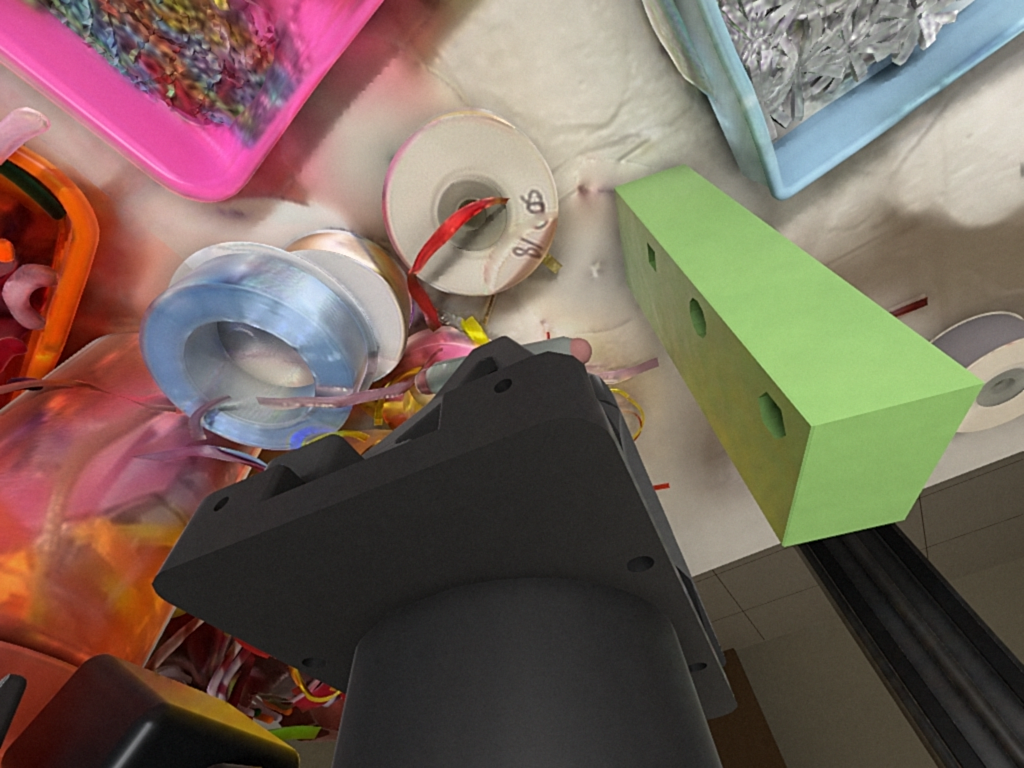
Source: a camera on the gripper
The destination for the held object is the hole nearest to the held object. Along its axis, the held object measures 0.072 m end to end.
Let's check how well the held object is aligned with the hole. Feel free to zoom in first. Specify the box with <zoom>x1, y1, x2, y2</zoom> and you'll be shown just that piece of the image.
<zoom>510, 240, 730, 460</zoom>
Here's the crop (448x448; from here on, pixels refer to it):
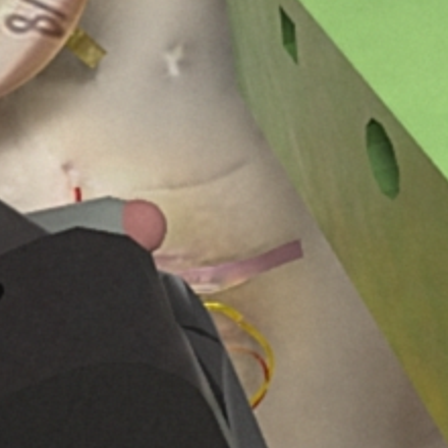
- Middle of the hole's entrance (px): (382, 159)
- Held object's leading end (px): (164, 222)
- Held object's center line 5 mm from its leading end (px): (134, 228)
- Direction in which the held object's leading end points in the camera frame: [0.87, -0.15, -0.47]
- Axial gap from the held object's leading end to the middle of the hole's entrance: 0.0328 m
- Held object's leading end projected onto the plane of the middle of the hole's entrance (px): (374, 162)
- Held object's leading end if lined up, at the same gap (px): (166, 221)

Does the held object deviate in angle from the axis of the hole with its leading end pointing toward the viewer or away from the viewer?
Toward

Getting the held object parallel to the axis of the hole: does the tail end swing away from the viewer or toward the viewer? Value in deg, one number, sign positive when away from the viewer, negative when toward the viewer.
-22

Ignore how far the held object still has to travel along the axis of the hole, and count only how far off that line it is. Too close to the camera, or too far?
Too far.
